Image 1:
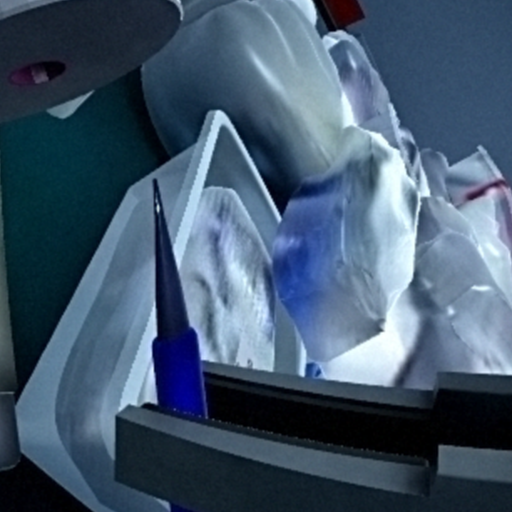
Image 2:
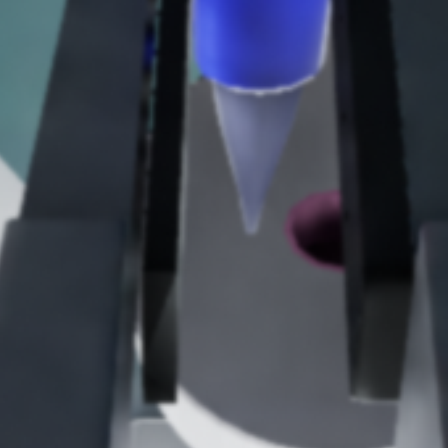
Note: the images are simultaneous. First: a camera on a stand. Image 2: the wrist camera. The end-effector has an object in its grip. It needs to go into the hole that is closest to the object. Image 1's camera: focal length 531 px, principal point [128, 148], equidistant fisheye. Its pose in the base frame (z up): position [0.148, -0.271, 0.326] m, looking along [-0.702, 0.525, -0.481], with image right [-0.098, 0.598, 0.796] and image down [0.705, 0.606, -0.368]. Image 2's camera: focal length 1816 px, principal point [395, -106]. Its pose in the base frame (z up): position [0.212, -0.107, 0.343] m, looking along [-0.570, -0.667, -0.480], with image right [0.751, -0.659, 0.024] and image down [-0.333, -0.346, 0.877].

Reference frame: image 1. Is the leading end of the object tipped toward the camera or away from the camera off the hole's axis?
Toward
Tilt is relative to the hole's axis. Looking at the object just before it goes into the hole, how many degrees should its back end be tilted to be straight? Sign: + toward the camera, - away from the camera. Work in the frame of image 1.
+6°
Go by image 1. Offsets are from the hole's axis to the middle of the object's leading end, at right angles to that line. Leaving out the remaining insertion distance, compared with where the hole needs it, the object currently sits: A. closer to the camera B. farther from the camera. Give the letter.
B
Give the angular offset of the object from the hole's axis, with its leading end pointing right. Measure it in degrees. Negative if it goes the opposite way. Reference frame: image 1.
13
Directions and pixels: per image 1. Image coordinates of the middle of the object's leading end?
[154, 178]
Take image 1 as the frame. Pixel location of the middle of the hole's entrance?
[39, 73]
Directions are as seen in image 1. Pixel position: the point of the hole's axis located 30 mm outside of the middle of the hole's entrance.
[108, 260]
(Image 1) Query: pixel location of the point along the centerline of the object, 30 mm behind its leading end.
[177, 360]
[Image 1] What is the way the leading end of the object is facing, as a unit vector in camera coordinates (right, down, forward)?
[-0.13, -0.99, 0.03]
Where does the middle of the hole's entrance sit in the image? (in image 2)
[341, 230]
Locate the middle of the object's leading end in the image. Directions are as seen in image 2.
[250, 232]
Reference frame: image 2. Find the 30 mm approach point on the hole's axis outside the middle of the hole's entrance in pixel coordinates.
[353, 126]
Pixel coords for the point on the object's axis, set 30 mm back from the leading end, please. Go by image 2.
[261, 31]
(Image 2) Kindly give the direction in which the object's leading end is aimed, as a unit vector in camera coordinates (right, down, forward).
[-0.09, 0.68, 0.72]
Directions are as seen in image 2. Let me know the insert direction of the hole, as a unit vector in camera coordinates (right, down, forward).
[-0.06, 0.48, 0.87]
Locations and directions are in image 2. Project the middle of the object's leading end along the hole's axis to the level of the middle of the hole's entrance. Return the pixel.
[252, 296]
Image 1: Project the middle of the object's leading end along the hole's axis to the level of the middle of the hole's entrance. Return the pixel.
[107, 56]
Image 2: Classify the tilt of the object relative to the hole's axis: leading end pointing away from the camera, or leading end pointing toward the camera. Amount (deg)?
Toward, 15°
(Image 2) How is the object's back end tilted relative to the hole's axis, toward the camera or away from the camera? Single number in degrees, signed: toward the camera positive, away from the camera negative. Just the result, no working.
-15
